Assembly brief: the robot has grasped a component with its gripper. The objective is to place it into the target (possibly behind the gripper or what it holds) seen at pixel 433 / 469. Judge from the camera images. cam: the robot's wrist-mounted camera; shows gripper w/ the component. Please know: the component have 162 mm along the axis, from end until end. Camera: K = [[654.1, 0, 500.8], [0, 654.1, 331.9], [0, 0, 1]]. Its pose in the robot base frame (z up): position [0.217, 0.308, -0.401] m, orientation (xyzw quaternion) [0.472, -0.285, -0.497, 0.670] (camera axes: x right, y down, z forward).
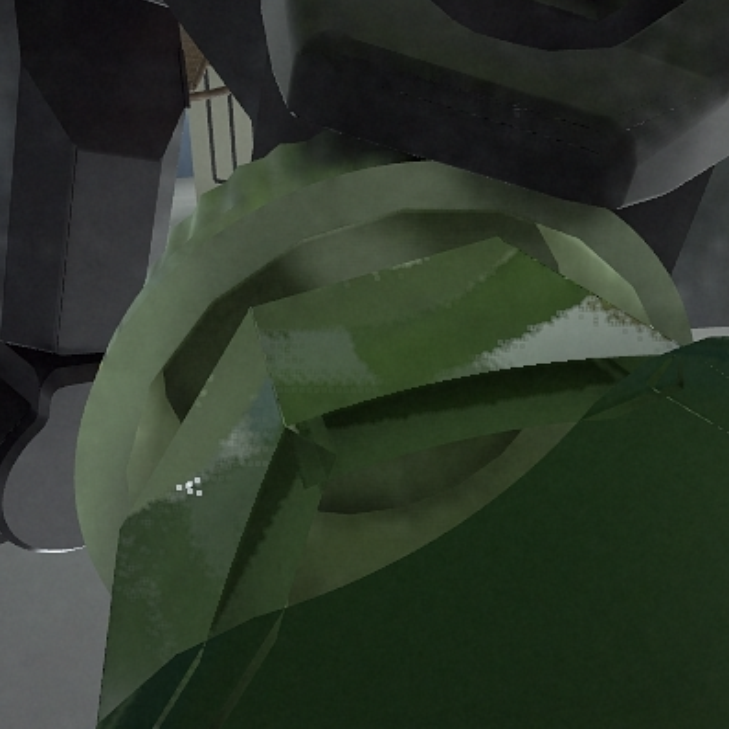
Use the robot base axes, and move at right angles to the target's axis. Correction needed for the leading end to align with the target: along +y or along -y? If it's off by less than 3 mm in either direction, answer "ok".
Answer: ok
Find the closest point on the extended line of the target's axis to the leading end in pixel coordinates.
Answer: (447, 501)
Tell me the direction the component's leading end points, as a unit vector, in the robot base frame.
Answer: [-1.00, 0.08, 0.04]
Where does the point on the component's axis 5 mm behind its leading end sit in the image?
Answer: (477, 572)
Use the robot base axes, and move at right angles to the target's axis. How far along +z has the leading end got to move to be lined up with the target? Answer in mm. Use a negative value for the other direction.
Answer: 0
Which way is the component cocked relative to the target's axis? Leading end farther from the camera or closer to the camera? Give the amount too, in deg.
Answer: 0 degrees
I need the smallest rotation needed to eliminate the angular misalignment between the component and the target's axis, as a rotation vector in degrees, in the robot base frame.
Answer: [0, -2, 4]
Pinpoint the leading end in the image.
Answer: (437, 504)
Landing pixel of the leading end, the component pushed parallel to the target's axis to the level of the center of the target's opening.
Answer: (424, 471)
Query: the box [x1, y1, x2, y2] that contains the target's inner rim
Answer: [132, 206, 666, 669]
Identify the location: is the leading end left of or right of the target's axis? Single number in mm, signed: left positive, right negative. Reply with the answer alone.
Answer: 0
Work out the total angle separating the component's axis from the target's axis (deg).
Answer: 5
